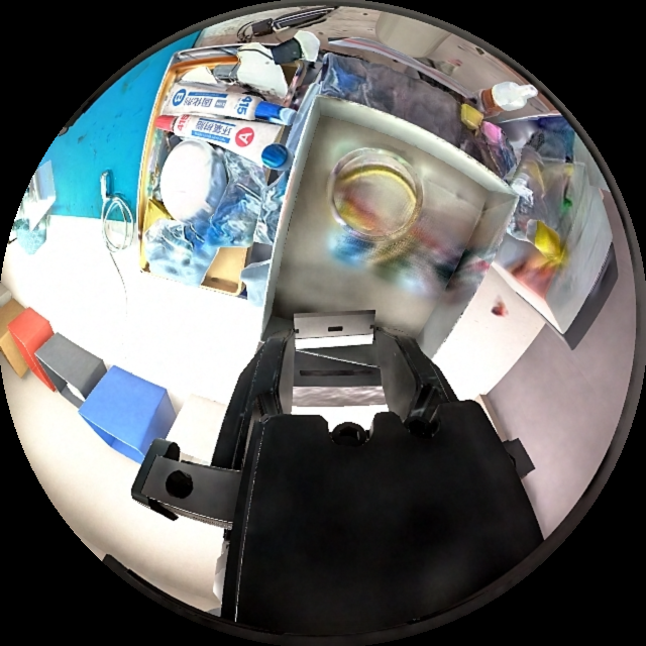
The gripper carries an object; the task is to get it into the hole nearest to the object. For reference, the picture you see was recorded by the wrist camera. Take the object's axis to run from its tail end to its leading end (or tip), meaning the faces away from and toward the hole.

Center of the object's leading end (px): [334, 346]
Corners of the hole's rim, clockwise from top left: [299, 370], [374, 369], [376, 374], [299, 375]
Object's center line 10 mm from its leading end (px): [335, 329]
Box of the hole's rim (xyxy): [299, 369, 376, 375]
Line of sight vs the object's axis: 55 deg
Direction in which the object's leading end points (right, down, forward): [0.00, 0.87, 0.49]
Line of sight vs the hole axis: 42 deg
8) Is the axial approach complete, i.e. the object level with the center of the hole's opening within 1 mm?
No
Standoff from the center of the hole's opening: 1.8 cm
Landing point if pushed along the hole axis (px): [334, 370]
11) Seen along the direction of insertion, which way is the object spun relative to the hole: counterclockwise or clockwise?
It's spun counterclockwise.
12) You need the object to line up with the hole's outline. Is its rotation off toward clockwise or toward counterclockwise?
It's off toward counterclockwise.
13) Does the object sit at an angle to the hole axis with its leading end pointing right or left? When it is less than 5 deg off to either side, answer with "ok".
ok
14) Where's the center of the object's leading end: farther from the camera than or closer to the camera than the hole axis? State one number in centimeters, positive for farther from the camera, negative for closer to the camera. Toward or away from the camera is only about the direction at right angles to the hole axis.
0.2
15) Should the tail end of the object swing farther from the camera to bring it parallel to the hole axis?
No
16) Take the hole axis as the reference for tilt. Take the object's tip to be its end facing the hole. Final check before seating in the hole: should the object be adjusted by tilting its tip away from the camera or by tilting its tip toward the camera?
It should be adjusted by tilting its tip 6° away from the camera.
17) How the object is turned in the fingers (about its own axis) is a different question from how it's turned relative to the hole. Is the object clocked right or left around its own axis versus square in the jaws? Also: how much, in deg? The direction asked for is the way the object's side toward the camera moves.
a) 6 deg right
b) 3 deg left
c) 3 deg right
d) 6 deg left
a
